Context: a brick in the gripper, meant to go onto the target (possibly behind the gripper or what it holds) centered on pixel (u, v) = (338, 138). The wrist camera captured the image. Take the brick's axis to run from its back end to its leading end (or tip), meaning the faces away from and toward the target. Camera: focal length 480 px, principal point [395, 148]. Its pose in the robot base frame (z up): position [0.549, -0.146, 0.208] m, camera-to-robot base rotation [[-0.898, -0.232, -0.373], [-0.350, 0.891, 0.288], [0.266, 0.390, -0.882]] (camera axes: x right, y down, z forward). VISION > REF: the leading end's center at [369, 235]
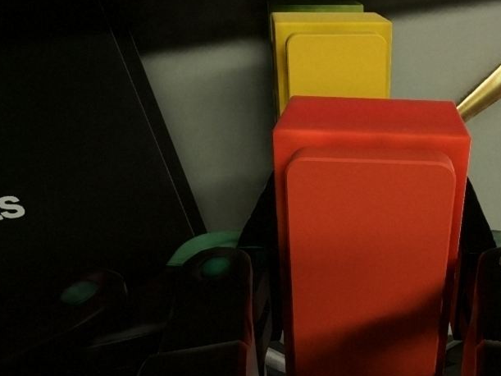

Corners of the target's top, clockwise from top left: [284, 34], [388, 33], [382, 221], [294, 231]
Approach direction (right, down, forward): [-0.27, -0.39, 0.88]
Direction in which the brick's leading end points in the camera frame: [-0.03, -0.40, 0.92]
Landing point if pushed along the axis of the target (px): [340, 162]
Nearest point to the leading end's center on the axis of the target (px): [368, 204]
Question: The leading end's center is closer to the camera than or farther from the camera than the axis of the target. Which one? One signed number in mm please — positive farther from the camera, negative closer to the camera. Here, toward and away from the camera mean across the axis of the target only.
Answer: 7.4
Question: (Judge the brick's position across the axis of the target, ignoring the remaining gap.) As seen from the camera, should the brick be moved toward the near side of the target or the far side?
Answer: near
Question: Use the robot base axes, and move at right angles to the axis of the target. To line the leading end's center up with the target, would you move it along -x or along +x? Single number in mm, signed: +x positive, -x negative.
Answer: 2.9
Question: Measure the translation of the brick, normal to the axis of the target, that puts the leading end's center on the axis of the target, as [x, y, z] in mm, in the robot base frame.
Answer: [2.9, -7.3, 0.0]
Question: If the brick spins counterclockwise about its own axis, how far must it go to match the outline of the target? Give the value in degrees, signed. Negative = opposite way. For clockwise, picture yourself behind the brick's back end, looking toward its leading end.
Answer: 0.5
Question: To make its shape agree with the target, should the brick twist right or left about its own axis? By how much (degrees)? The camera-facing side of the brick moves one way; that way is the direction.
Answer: 0.5° left
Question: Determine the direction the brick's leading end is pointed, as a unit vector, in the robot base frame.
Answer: [-0.22, -0.08, -0.97]
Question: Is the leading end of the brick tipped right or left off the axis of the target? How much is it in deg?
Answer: 13.0° right
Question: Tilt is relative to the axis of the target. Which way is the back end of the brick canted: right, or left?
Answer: It's canted left.
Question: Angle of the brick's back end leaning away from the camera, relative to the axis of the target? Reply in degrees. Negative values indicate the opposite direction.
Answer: -4.7
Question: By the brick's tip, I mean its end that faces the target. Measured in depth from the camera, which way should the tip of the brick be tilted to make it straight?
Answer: Toward the camera
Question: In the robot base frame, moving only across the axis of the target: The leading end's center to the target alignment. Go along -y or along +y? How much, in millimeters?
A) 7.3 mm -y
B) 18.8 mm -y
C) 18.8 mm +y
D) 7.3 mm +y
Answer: A
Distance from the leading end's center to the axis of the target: 7.8 mm
